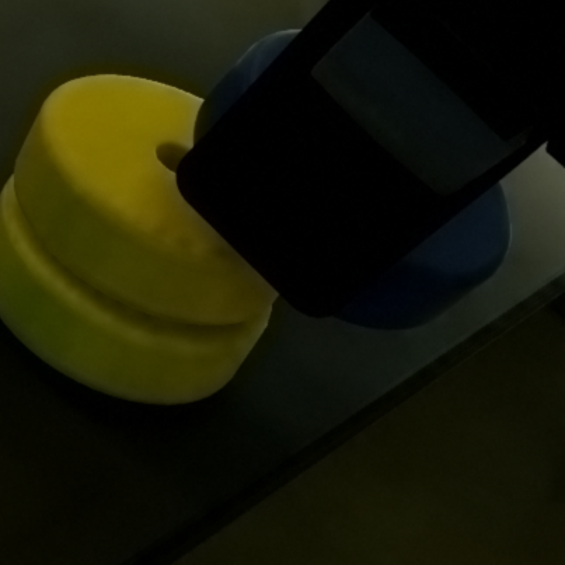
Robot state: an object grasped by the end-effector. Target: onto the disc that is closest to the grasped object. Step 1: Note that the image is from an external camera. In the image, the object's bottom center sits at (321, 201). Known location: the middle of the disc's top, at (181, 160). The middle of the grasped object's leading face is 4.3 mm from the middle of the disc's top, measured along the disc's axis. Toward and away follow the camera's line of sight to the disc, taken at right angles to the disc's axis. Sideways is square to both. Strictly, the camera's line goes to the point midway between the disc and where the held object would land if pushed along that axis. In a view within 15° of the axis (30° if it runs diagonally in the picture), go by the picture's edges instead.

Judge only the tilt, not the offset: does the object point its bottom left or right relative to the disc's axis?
Left
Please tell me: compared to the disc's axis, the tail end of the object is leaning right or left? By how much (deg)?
11 degrees right
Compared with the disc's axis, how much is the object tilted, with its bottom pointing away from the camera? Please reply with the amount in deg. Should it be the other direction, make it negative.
7
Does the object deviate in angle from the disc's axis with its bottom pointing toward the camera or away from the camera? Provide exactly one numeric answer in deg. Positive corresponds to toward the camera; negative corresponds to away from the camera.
-7
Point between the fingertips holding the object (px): (320, 177)
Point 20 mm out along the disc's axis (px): (258, 26)
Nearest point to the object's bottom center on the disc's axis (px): (197, 132)
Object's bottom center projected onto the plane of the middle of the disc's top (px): (303, 228)
